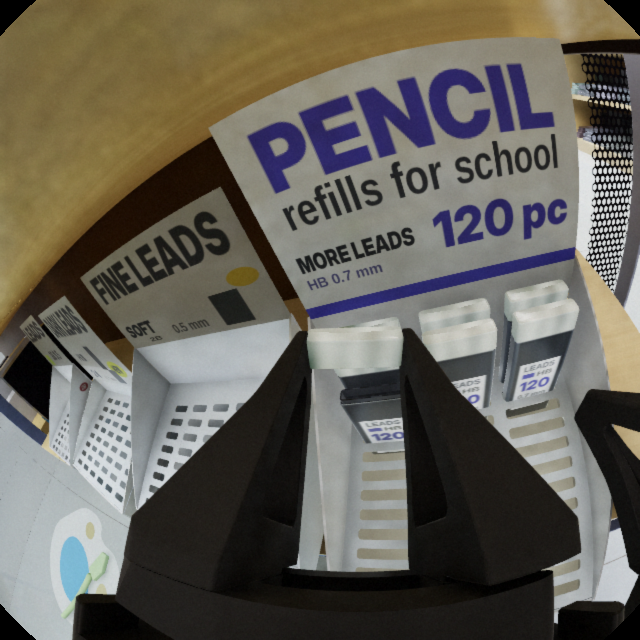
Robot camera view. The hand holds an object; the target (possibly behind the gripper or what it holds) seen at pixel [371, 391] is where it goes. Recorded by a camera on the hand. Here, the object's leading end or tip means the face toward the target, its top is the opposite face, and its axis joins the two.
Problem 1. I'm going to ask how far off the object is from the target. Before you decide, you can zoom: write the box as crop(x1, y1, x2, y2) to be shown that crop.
crop(280, 280, 470, 470)
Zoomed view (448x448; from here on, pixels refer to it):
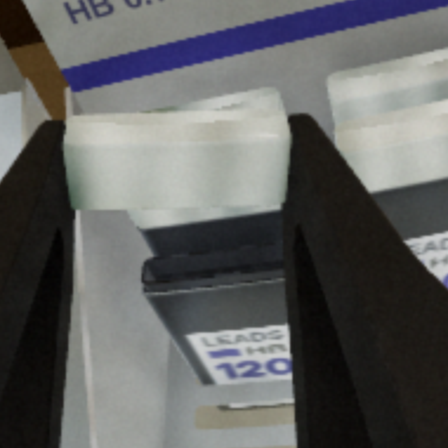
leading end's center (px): [177, 192]
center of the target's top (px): [216, 263]
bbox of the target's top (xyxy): [140, 239, 294, 285]
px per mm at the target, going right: 5.2
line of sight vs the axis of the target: 37°
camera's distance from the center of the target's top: 13.5 cm
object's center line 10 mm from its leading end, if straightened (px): [157, 147]
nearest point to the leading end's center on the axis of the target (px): [166, 150]
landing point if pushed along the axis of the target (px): [227, 302]

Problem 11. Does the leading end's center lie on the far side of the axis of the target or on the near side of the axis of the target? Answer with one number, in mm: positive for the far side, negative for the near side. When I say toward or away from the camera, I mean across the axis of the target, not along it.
-9.4

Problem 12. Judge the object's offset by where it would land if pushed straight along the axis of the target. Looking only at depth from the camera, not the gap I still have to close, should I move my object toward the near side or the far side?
Toward the far side.

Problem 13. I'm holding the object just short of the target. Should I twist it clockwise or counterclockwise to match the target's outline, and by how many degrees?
Clockwise, 6 degrees.

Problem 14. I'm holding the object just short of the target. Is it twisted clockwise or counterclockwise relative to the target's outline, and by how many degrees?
Counterclockwise, 6 degrees.

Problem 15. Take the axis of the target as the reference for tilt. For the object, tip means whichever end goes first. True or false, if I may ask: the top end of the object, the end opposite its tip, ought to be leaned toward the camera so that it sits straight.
True

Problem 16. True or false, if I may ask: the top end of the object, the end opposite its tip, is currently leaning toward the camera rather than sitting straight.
False

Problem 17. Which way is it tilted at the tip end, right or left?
left

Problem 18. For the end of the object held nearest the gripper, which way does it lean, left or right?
right
